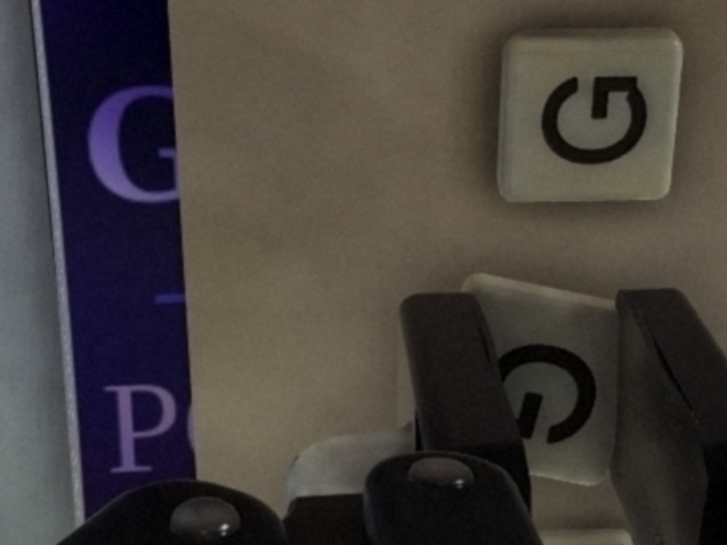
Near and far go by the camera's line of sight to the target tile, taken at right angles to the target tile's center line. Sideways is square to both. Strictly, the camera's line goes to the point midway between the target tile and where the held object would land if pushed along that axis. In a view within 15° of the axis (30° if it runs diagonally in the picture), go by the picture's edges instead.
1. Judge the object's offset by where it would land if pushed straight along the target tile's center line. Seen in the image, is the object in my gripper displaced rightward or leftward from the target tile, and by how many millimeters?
Leftward, 15 mm
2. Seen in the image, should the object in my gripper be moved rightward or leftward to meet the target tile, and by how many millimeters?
Rightward, 15 mm
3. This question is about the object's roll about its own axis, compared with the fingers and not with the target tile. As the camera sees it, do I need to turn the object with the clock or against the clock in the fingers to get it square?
against
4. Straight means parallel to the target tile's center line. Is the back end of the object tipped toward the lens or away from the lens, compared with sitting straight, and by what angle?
Toward the lens, 9°
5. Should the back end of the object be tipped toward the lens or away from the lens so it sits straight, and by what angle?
Away from the lens, 9°
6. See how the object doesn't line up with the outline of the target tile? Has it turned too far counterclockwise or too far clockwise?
clockwise
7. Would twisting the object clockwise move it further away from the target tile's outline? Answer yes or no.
Yes
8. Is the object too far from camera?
Yes
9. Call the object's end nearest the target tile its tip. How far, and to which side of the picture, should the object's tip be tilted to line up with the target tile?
5° to the right
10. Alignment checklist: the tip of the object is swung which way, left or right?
left
